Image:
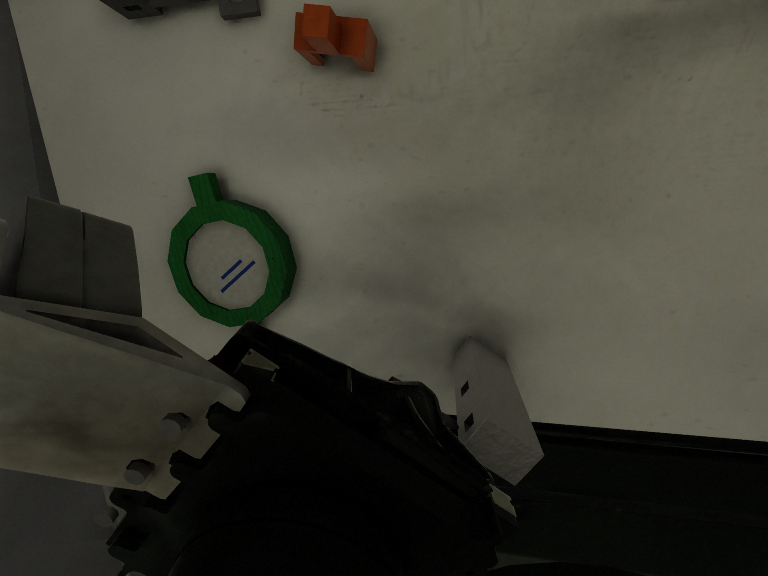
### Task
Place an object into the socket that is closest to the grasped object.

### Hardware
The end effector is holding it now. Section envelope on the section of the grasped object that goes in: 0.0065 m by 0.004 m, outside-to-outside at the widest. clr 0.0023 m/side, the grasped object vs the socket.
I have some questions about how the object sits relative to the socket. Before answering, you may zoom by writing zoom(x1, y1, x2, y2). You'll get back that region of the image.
zoom(410, 380, 510, 480)
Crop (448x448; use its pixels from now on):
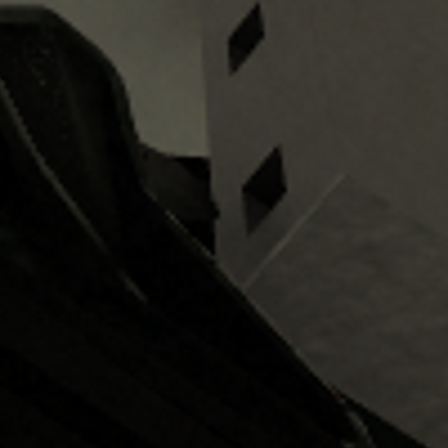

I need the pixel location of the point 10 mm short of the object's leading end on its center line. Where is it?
(161, 181)

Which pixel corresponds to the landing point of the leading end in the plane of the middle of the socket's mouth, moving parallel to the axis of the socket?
(233, 219)

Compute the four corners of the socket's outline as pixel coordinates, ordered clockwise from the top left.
(279, 142), (286, 192), (246, 239), (241, 187)

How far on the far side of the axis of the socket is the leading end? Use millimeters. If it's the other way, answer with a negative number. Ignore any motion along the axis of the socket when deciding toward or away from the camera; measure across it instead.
+4.1

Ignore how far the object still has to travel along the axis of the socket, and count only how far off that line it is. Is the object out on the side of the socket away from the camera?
Yes

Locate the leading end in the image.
(214, 207)

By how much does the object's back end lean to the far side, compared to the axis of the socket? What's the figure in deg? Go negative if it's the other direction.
-22

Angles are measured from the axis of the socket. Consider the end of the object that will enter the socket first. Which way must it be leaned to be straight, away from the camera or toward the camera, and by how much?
Toward the camera, 22°

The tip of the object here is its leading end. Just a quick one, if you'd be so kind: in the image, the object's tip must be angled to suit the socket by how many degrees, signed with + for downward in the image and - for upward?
+5°

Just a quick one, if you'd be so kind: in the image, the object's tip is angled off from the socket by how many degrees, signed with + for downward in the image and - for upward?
-5°

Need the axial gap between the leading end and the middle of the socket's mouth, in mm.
3.0 mm

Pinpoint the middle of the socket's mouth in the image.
(263, 190)

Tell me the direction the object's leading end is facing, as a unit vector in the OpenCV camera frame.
[0.77, 0.49, 0.40]

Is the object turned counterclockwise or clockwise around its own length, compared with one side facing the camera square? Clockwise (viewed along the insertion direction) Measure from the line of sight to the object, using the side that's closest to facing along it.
clockwise

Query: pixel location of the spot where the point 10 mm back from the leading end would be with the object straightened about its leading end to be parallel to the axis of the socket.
(151, 167)

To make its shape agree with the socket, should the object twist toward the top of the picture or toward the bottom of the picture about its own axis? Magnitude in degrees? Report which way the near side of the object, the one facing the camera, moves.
Can't tell exactly from this view: probably between 35 degrees up and 8 degrees down. I'd look again from closer, or from another side.

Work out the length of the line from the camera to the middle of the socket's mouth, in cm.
23.4 cm
